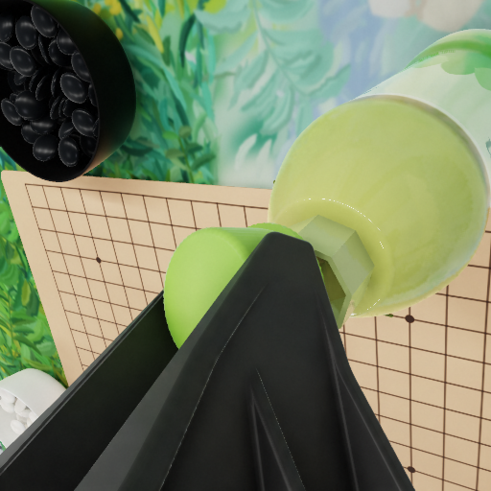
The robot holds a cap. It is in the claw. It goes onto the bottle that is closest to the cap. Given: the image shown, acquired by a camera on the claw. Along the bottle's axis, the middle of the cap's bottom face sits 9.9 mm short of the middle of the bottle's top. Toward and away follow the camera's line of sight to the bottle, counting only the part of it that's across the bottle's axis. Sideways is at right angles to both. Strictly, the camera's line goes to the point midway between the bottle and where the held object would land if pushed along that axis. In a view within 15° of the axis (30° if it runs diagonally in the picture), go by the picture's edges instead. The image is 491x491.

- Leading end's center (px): (268, 295)
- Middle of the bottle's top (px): (300, 289)
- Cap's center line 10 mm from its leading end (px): (237, 298)
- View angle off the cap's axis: 42°
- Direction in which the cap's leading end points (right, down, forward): [0.70, 0.00, 0.71]
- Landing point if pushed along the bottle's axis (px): (287, 275)
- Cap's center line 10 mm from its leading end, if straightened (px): (246, 317)

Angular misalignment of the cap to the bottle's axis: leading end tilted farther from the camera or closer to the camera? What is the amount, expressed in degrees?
9° farther

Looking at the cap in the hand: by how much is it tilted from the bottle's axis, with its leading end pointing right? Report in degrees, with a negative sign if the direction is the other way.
26

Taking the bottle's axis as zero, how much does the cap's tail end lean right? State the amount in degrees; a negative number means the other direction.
-26

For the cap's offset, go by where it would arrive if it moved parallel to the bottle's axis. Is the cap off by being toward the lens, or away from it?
Toward the lens, 0.7 mm.

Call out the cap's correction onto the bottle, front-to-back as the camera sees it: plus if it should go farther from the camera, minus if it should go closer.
+0.7 mm
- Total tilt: 27°
